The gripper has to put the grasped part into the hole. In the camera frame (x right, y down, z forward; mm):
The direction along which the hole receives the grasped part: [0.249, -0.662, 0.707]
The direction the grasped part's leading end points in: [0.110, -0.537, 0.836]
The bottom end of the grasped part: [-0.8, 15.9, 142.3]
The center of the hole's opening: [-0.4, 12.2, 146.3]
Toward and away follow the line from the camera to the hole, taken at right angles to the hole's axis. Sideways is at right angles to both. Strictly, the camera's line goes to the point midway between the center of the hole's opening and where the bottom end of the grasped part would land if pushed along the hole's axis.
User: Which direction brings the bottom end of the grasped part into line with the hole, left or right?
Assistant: left
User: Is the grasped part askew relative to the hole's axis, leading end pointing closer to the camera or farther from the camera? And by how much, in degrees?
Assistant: farther, 12°
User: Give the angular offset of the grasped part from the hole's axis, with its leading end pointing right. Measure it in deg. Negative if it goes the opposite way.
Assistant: -5
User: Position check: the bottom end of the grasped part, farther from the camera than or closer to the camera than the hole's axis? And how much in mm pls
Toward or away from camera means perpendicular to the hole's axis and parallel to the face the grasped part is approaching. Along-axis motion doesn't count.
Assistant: closer, 0.2 mm
